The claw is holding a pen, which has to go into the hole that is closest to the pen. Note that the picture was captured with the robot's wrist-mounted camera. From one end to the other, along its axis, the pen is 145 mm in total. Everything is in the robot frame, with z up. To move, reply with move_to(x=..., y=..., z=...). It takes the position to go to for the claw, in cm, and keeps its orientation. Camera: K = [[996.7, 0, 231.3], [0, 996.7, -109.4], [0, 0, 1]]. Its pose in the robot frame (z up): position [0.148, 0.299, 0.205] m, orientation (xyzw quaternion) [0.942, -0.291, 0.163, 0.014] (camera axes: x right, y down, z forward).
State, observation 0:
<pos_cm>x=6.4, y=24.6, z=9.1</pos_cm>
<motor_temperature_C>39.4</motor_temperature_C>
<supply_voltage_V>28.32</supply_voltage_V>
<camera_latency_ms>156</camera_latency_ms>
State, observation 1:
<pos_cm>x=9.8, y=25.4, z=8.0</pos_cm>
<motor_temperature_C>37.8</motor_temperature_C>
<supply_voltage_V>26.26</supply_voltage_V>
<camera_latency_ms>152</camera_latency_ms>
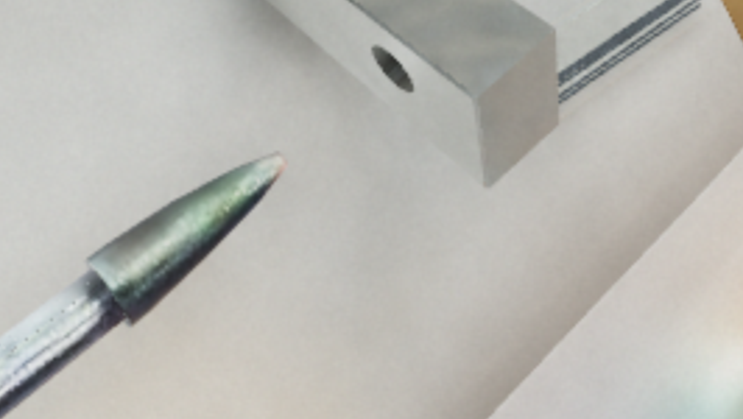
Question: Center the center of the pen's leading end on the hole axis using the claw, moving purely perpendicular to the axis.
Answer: move_to(x=9.8, y=25.5, z=8.4)

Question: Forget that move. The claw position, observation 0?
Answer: x=6.4, y=24.6, z=9.1
